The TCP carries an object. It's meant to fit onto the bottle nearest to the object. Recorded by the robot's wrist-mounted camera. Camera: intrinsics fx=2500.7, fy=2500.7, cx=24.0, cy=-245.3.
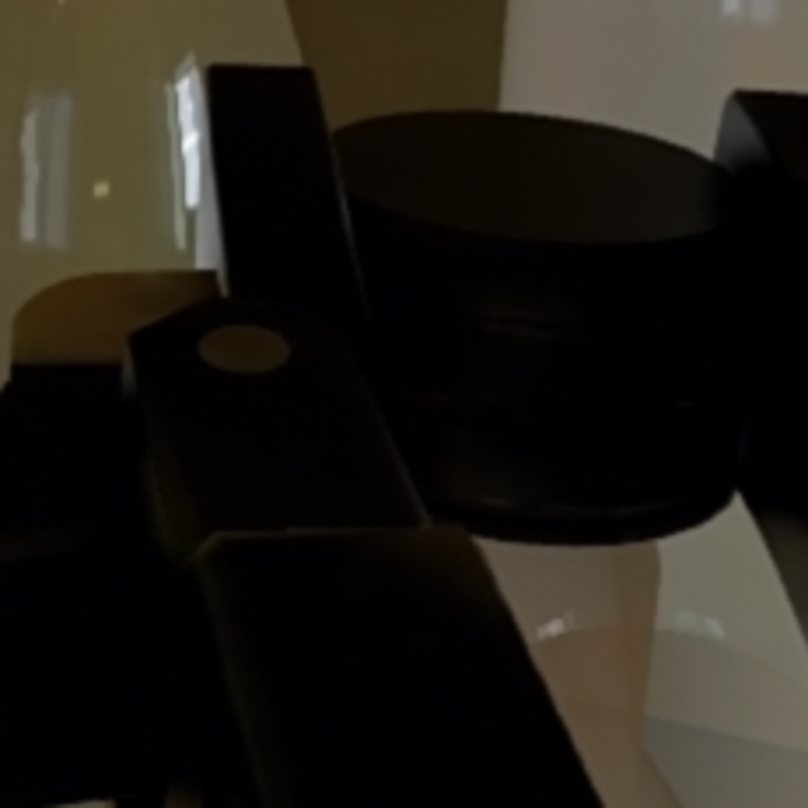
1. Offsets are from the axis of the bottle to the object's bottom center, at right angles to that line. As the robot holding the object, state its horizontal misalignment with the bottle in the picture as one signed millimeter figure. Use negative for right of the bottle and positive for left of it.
-2.1 mm

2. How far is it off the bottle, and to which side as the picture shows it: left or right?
2.1 mm to the right

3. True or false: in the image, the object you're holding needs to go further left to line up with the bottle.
True

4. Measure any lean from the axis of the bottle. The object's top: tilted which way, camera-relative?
Away from the camera.

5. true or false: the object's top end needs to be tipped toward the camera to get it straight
true

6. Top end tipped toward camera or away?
away

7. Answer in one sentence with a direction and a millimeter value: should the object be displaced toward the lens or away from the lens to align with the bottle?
It should be displaced 2.9 mm toward the lens.

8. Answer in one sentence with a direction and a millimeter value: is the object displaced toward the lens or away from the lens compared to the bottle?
It is displaced 2.9 mm away from the lens.
